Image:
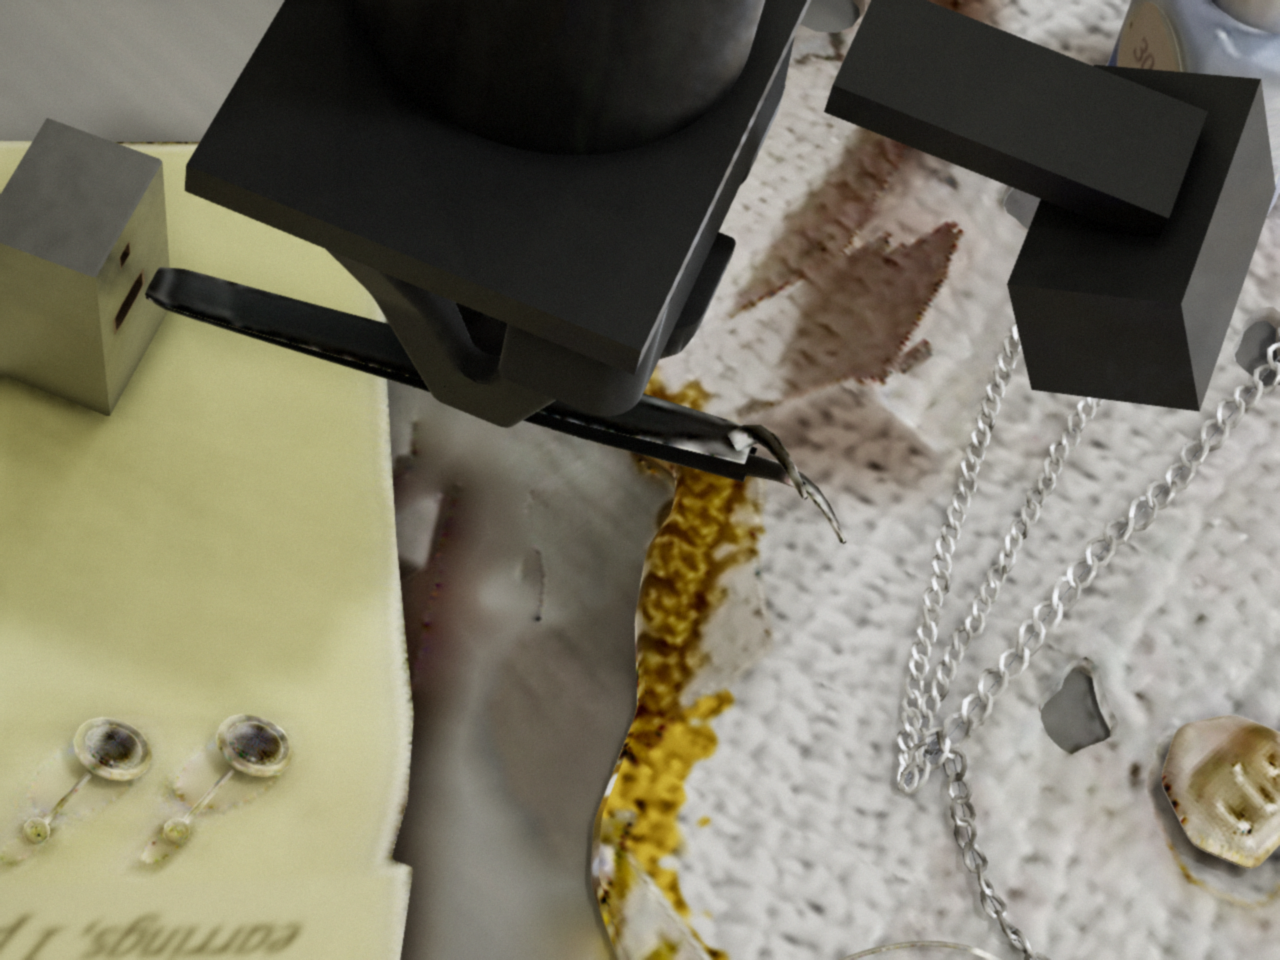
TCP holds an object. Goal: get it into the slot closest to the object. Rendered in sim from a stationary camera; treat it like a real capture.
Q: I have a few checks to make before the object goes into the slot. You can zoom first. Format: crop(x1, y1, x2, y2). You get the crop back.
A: crop(70, 200, 310, 440)
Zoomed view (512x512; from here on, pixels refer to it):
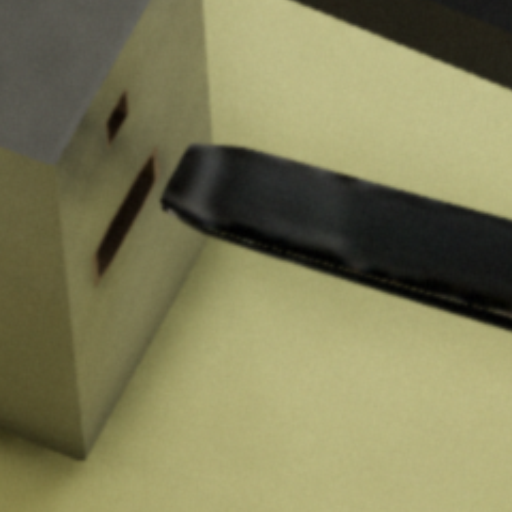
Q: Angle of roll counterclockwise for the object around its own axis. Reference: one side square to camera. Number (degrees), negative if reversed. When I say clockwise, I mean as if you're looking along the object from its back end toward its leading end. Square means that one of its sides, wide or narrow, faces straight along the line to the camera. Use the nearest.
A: -31
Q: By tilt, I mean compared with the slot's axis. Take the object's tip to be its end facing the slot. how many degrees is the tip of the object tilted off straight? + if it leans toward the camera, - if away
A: -6°
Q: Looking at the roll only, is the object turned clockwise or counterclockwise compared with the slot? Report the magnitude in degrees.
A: 1° counterclockwise
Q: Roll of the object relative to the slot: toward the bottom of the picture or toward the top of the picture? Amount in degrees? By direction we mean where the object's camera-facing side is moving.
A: 1° down
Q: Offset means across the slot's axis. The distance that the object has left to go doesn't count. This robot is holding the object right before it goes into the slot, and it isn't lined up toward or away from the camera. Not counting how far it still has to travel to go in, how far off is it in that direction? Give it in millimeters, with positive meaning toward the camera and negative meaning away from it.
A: +1.2 mm
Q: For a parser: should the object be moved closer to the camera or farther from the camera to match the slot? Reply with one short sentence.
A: It should be moved farther from the camera.
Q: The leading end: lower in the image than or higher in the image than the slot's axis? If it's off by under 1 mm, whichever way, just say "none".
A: higher
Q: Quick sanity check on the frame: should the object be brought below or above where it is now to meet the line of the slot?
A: Below
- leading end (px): [176, 176]
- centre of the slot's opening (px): [125, 216]
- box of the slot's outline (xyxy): [97, 157, 154, 276]
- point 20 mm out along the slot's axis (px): [355, 301]
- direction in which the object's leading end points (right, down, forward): [-0.94, -0.28, 0.21]
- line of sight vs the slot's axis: 74°
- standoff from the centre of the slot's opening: 3.1 mm
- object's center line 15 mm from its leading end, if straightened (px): [349, 240]
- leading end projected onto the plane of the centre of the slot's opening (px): [140, 163]
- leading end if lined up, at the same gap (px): [161, 229]
